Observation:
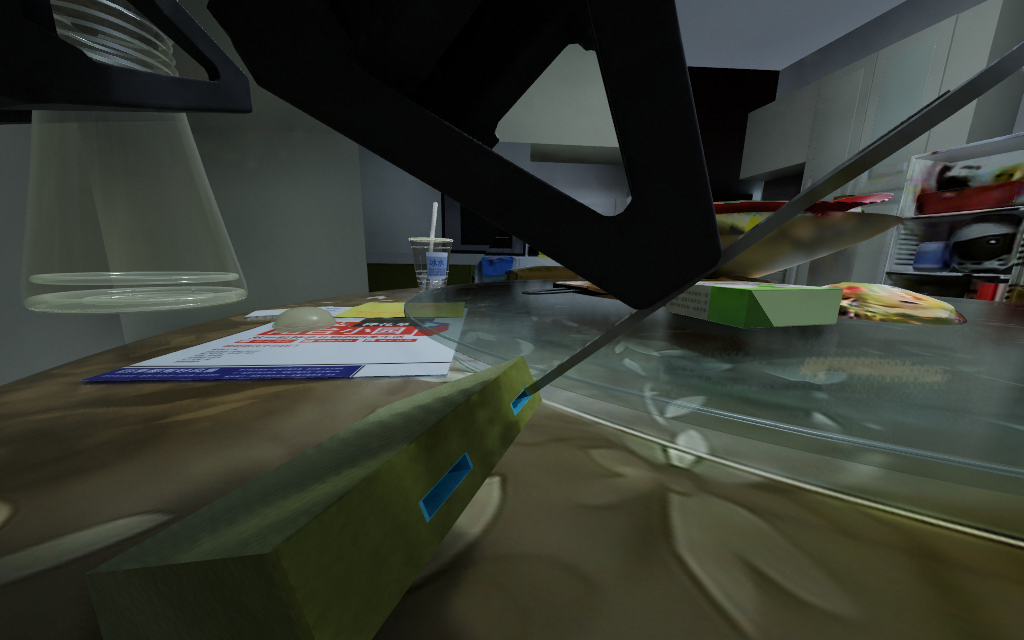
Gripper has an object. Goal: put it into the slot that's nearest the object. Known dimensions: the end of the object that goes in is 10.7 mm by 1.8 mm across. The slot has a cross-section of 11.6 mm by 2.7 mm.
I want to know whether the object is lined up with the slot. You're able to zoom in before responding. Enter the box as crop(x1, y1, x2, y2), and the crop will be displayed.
crop(360, 200, 650, 490)
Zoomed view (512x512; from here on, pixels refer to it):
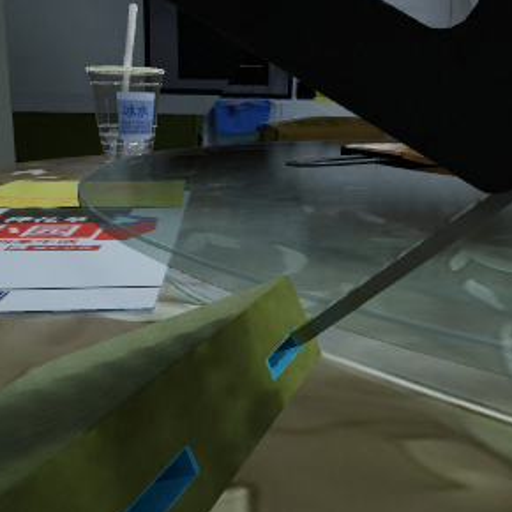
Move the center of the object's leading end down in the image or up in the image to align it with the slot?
Down
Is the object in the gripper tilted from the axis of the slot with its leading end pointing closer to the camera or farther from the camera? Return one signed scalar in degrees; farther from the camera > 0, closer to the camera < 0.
5
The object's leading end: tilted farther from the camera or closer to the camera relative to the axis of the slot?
Farther
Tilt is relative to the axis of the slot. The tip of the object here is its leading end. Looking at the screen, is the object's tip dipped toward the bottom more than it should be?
Yes
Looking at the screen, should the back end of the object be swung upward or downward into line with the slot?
downward
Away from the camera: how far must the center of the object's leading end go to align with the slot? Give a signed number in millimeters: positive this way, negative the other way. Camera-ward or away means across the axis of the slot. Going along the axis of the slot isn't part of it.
6.8
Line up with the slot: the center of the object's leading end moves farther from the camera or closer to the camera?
Farther
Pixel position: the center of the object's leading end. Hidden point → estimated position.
(297, 336)
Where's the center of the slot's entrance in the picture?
(286, 351)
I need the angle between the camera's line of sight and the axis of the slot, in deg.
63
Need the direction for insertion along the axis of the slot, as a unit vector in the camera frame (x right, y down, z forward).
[-0.84, 0.36, 0.40]
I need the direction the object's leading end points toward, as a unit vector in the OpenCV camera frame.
[-0.70, 0.59, 0.40]
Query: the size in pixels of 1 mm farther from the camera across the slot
3.2
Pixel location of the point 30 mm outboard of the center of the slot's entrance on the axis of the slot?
(501, 286)
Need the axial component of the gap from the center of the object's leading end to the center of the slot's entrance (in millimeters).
5.6
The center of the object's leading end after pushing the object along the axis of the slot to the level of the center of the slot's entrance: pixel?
(260, 348)
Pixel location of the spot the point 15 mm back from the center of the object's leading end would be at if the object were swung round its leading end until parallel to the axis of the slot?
(409, 302)
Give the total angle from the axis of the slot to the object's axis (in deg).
16
